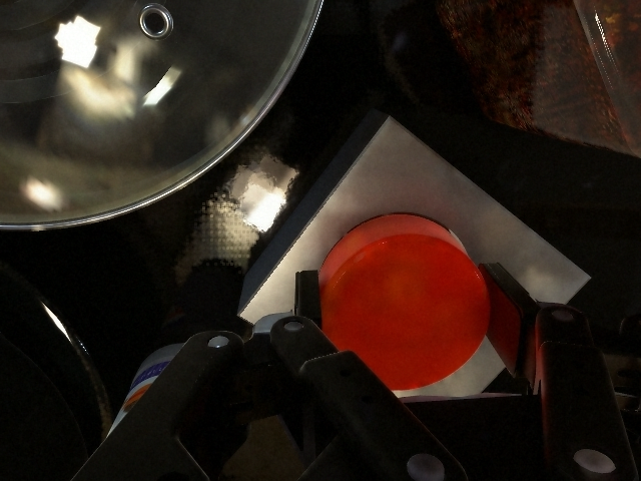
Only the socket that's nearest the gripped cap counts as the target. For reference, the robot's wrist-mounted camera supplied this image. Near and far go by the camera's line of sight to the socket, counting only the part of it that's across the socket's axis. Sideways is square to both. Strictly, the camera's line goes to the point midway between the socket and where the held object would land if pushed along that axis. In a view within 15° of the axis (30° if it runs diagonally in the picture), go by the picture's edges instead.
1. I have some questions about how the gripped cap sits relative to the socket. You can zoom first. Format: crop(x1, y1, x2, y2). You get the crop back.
crop(210, 130, 540, 460)
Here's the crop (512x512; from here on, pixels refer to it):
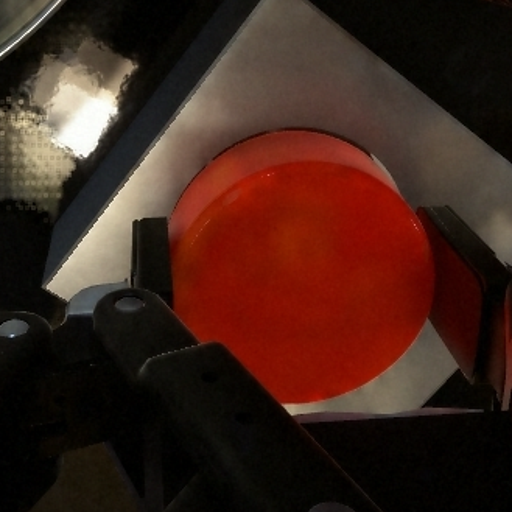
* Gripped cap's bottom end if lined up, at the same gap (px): (287, 248)
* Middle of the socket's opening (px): (285, 245)
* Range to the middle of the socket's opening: 18.3 cm
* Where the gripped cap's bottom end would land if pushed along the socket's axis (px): (282, 244)
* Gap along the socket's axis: 1.8 mm
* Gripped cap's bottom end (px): (284, 247)
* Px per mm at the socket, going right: 4.3
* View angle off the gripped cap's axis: 26°
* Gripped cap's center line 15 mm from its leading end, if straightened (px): (298, 276)
